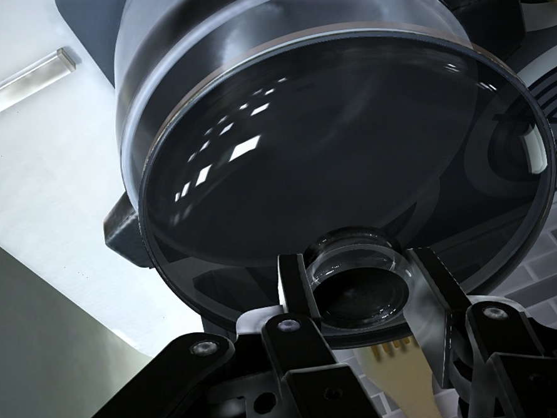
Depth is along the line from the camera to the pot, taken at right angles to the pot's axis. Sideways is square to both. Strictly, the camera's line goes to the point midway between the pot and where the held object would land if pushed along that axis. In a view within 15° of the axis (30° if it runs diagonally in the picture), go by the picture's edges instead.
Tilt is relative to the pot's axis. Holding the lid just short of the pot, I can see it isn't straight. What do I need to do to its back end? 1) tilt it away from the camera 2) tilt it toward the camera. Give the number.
1
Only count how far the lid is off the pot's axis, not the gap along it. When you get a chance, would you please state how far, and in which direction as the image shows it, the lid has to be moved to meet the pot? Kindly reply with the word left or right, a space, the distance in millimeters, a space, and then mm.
left 2 mm
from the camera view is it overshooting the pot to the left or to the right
to the right
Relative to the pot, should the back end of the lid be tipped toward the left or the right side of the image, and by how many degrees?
Toward the right side, 10 degrees
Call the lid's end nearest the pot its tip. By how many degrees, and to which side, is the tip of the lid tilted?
10° to the right
